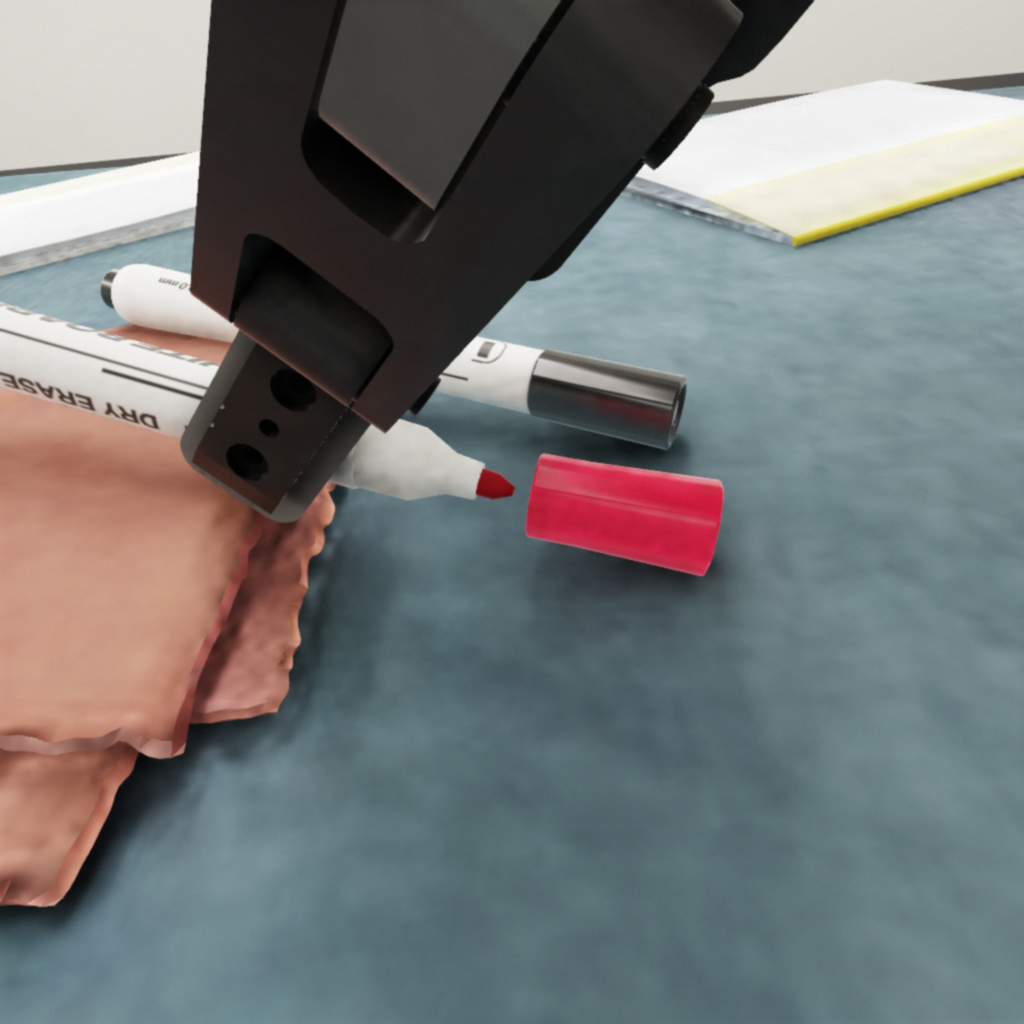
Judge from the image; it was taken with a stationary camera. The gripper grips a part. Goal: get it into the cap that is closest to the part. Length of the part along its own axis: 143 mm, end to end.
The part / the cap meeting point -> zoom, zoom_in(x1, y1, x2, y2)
zoom_in(290, 370, 570, 650)
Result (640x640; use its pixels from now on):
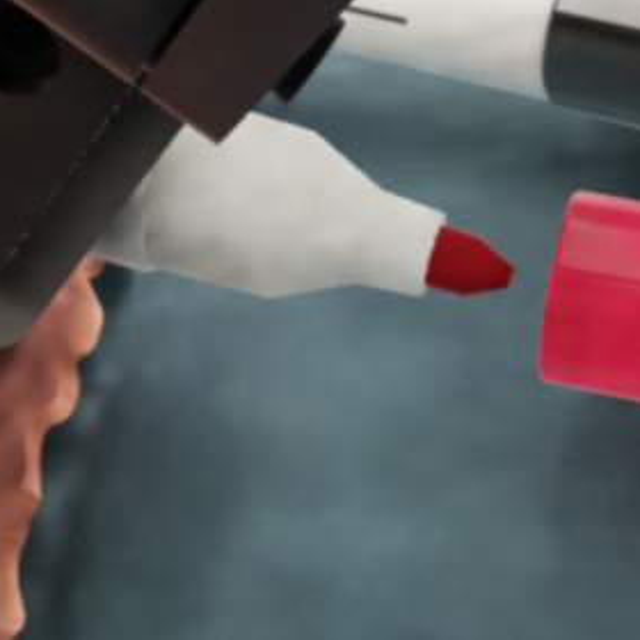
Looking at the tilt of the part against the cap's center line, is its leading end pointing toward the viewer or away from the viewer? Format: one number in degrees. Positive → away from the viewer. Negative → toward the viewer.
5
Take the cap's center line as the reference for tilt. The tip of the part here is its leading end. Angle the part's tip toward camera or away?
toward
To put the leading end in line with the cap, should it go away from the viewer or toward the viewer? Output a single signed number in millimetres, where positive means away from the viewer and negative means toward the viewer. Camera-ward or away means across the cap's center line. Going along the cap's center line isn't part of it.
5.2
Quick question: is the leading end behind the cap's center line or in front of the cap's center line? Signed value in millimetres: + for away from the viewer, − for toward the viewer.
-5.2
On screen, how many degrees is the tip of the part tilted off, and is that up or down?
5°, down
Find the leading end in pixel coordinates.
(511, 277)
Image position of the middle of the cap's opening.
(558, 285)
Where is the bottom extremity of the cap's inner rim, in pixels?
(542, 369)
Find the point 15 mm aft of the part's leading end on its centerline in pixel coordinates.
(317, 222)
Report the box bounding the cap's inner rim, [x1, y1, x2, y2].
[540, 201, 575, 369]
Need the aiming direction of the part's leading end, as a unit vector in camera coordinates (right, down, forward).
[0.96, 0.28, -0.04]
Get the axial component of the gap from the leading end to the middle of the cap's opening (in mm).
3.0 mm
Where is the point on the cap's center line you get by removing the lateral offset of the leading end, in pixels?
(519, 278)
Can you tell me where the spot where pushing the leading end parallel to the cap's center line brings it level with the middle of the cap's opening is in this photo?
(551, 285)
